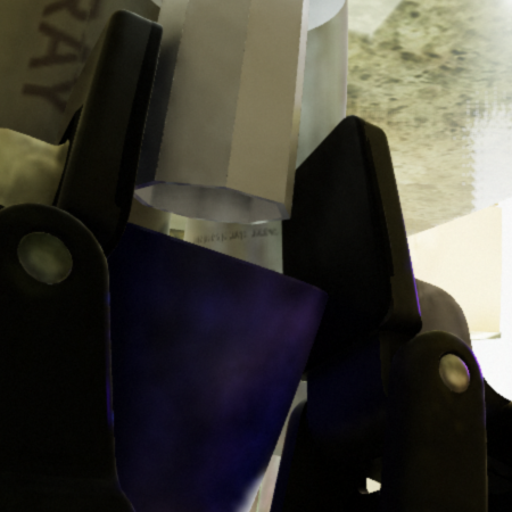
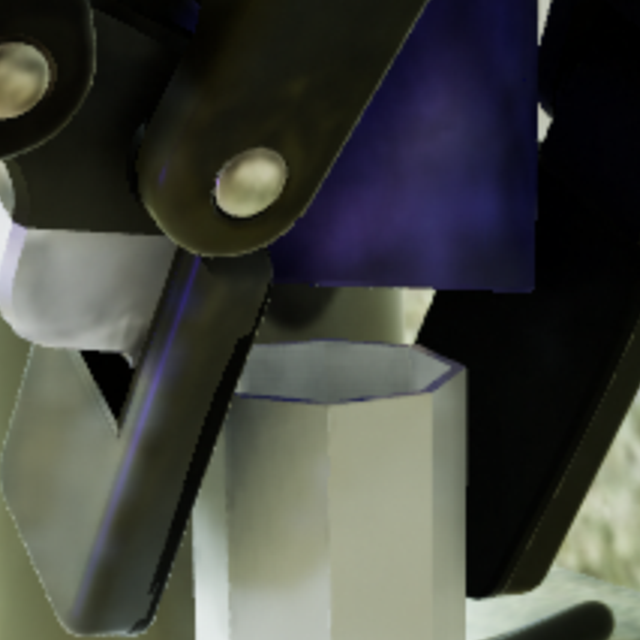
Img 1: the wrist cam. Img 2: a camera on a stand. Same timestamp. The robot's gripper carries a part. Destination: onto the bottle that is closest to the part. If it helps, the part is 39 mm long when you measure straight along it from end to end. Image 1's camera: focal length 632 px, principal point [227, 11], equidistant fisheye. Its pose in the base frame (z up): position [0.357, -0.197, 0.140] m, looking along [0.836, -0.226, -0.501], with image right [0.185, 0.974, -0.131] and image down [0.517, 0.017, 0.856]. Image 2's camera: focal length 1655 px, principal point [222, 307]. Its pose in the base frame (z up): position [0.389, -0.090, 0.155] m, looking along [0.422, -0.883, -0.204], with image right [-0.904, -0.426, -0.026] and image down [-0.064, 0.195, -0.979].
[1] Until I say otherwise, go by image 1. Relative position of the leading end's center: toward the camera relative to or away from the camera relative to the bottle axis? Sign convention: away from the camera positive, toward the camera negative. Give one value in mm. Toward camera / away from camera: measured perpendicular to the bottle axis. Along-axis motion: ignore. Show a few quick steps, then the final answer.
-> Image 1: leading end at [203, 256], bottle at [208, 205]
Image 2: leading end at [324, 285], bottle at [326, 368]
Let g be the gap along the axis, d the offset away from image 1's camera, and s the offset to the right in image 1
s ≈ 0.5 mm
In image 1 it looks 7.1 mm out along the axis: 0.98 g + 0.22 d = 7.1
In image 2 it looks -0.1 mm across the axis (right is positive): -0.81 d - 0.59 s = -0.1
Solving: g = 7.3 mm, d = -0.2 mm
Final answer: -0.2
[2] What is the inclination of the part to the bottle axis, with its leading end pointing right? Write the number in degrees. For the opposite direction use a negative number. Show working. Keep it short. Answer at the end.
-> Leading end at [203, 256]
30 mm back along its center line: [131, 456]
If it were straight, that would be at [172, 469]
The difference has a component of 42.2 px left
At about 7.69 px/mm, that's 42.2 / 7.69 = 5.5 mm
Its rear end leans asin(5.5 / 30) = 11° that way, so its leading end points right
Final answer: 11
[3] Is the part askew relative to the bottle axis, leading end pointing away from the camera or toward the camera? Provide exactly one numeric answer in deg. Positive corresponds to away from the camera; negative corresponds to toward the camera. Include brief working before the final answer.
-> If it were straight, the part would be seen about 82° from end-on
It's seen about 87° from end-on
Its rear end leans 87 - 82 = 5° away from the camera, so its leading end points toward the camera
Final answer: -5
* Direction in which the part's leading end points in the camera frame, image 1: [0.31, -0.85, 0.42]
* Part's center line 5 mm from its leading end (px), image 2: [326, 226]
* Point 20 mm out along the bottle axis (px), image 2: [323, 135]
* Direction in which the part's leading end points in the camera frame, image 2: [-0.03, 1.00, 0.01]
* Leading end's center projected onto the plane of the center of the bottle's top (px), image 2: [326, 370]
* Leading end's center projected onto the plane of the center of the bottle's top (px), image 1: [211, 205]
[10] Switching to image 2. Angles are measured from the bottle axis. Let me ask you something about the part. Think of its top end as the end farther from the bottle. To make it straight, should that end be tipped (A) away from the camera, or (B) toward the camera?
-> B
